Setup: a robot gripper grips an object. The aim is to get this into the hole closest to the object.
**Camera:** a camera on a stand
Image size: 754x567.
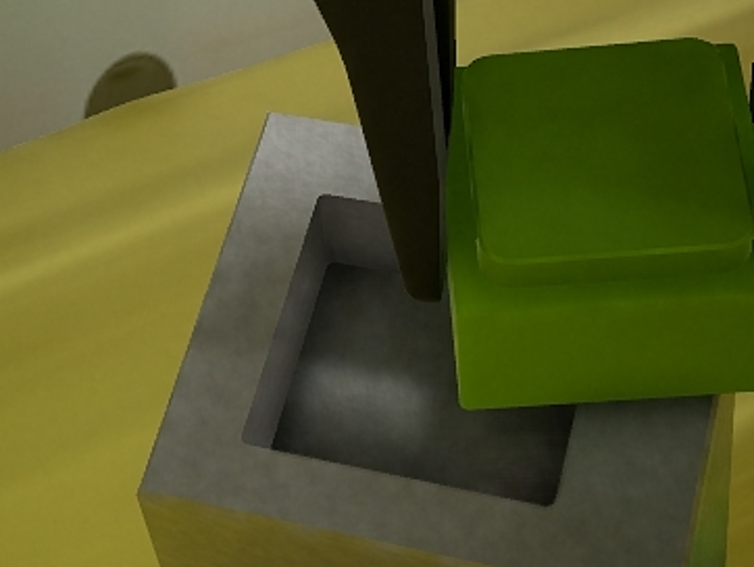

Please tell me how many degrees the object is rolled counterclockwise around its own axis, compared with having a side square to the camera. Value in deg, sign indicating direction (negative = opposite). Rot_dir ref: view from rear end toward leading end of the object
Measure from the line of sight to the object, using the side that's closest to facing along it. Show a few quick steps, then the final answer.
Across its leading end, its midline runs from (448, 286) to (745, 265)
Square to the camera, that would run from (448, 267) to (747, 284)
So it's rolled about 9° counterclockwise
Answer: 9

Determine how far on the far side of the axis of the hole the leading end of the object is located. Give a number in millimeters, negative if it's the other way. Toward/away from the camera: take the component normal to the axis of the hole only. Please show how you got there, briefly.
Leading end at (595, 275), hole at (429, 340)
Gap along the axis ≈ 0.8 mm
Pushed straight in, it lands at (595, 279)
Its miss has a component of 60.8 px farther from the camera
Scale that way ≈ 7.72 px/mm
Offset = 60.8 / 7.72 = 7.9 mm
Answer: 7.9

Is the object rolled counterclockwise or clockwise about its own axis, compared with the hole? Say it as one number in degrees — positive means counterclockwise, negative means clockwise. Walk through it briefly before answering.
Across its leading end, its midline runs from (448, 286) to (745, 265)
Matched to the hole, that would run from (451, 251) to (745, 301)
So it's rolled about 17° counterclockwise
Answer: 17

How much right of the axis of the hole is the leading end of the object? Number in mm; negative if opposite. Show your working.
Leading end at (595, 275), hole at (429, 340)
Gap along the axis ≈ 0.8 mm
Pushed straight in, it lands at (595, 279)
Its miss has a component of 166.7 px right
Scale that way ≈ 9.3 px/mm
Offset = 166.7 / 9.3 = 17.9 mm
Answer: 17.9

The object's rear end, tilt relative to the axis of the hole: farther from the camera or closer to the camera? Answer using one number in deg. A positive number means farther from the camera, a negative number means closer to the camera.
0

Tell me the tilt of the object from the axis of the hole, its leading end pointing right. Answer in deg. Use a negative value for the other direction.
0
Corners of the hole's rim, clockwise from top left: (319, 192), (614, 241), (553, 508), (239, 442)
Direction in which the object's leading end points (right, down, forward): [0.17, 0.57, 0.80]
